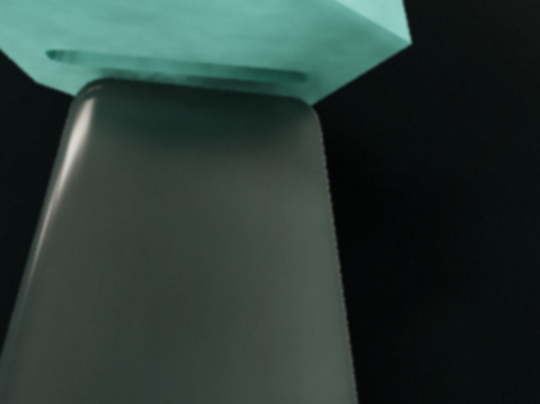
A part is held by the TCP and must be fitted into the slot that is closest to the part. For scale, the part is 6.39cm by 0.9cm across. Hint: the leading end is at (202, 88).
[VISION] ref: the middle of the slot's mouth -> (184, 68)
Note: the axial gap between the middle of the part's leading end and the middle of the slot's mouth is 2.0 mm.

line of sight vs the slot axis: 70.8 degrees
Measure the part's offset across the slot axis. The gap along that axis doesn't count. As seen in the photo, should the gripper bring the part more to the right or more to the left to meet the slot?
It should bring it more to the left.
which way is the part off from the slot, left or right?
right
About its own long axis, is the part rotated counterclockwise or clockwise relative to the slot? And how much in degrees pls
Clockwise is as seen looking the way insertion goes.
clockwise, 1.5 degrees
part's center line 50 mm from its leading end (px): (187, 331)
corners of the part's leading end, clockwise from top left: (93, 72), (306, 94), (298, 103), (96, 82)
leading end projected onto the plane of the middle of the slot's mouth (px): (202, 81)
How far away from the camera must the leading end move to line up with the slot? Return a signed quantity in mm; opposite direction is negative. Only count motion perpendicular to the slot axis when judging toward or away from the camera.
-10.3
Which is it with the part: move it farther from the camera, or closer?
Move it closer to the camera, 10.3 mm.
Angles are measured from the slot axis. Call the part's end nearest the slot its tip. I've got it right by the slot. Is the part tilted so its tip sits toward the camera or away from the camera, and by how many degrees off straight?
Tip away from the camera, 8.0°
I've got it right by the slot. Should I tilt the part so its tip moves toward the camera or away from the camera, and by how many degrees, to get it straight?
Tip toward the camera, 8.0°
